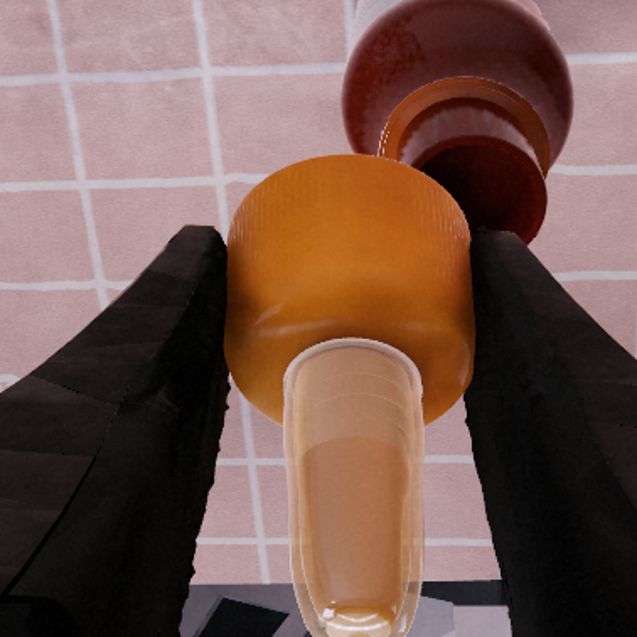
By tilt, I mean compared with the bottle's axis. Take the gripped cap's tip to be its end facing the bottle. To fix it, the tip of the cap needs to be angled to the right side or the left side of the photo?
It needs to be angled to the right side.
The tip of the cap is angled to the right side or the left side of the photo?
It is angled to the left side.
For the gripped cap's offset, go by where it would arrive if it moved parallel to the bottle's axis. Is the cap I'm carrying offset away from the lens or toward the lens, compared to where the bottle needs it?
It's offset toward the lens.
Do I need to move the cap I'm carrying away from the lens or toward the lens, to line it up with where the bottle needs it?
I need to move it away from the lens.
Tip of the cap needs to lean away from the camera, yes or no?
Yes
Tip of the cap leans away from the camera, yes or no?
No
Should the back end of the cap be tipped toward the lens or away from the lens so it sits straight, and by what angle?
Toward the lens, 14°
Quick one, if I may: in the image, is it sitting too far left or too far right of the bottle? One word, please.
left
